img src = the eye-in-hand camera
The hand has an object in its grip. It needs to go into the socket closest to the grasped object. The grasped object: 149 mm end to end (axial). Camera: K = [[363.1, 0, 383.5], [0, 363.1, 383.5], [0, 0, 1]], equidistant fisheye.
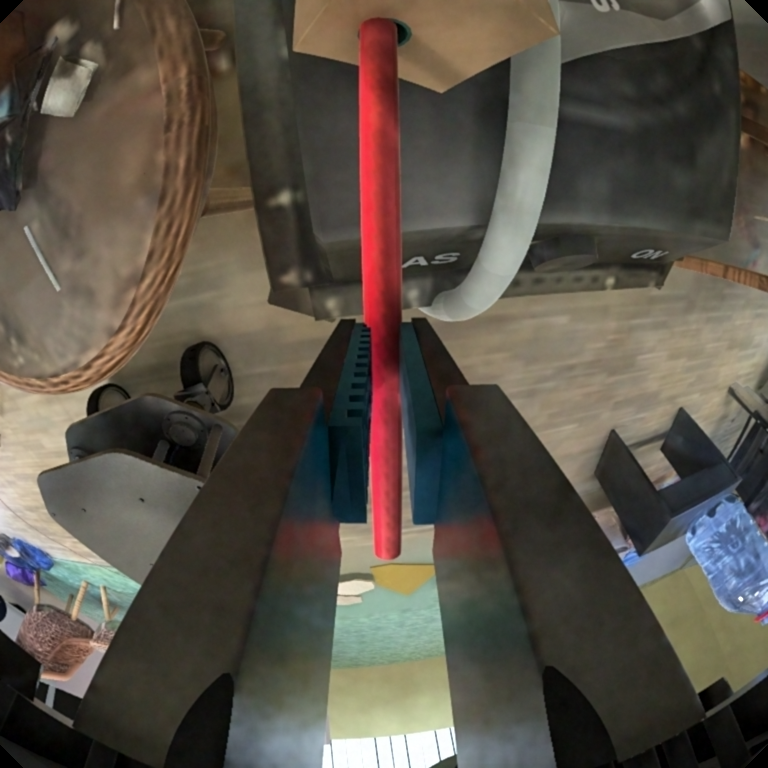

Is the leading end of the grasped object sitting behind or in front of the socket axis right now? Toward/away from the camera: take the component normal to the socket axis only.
in front
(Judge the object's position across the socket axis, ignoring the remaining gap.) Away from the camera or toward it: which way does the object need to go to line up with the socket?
away
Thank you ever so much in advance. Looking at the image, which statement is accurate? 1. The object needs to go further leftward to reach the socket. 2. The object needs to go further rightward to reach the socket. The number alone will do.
2
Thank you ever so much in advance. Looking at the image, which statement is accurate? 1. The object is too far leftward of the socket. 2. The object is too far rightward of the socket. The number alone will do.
1
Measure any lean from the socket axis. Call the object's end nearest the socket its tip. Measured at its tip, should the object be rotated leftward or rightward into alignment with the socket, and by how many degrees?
Leftward, 2°
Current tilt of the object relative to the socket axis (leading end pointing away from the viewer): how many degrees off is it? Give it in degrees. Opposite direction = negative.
-1
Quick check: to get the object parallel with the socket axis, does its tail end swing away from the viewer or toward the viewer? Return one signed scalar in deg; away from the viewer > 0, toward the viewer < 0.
-1
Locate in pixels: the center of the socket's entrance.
x=384, y=34
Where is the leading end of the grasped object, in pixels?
x=378, y=28
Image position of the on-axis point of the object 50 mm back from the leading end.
x=381, y=183
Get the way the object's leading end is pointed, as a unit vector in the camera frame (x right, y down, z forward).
[-0.02, -0.97, -0.24]
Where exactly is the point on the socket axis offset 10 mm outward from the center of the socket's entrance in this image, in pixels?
x=386, y=58
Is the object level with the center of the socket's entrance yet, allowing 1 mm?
yes
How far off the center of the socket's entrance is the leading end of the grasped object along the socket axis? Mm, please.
0.5 mm
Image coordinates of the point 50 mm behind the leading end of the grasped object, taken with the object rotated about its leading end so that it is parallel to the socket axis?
x=389, y=182
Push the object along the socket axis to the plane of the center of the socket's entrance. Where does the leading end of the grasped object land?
x=378, y=27
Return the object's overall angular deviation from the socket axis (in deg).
2 deg
